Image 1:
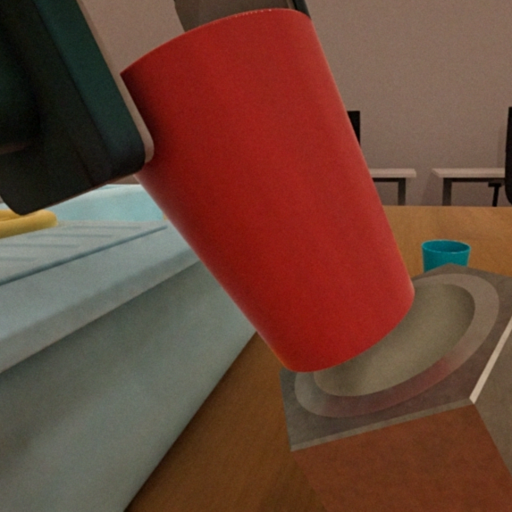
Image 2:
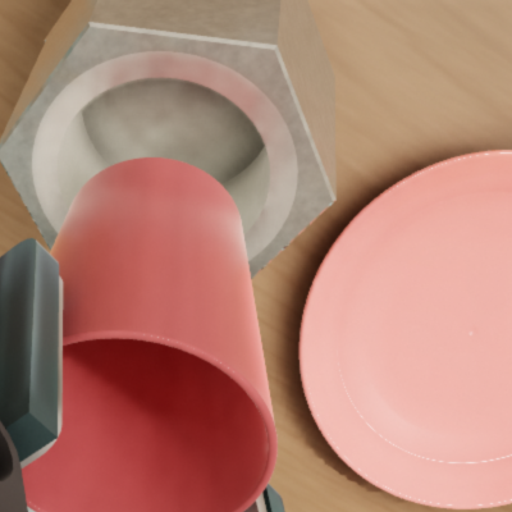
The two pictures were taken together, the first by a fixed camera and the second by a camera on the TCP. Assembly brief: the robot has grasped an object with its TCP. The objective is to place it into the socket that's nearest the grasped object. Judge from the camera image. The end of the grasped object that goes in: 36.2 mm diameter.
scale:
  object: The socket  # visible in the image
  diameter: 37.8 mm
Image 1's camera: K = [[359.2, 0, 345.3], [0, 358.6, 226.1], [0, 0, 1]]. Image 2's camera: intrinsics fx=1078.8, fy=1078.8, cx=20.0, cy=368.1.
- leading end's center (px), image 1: (346, 319)
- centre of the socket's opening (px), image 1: (390, 331)
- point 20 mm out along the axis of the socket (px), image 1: (347, 251)
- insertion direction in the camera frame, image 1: [0.47, 0.87, 0.14]
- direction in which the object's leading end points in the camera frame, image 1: [0.46, 0.87, 0.18]
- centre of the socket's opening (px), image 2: (161, 176)
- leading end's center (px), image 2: (153, 233)
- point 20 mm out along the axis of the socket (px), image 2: (147, 239)
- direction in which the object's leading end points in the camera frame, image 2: [0.16, -0.66, 0.74]
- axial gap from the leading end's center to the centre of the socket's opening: 7.6 mm
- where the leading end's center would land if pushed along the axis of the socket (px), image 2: (158, 210)
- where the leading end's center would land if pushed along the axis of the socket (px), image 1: (363, 349)

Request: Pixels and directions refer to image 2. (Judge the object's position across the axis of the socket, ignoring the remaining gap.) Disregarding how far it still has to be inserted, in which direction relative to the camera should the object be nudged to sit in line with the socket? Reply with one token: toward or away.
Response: toward

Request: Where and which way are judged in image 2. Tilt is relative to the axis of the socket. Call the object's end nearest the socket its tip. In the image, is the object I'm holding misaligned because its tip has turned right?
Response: No
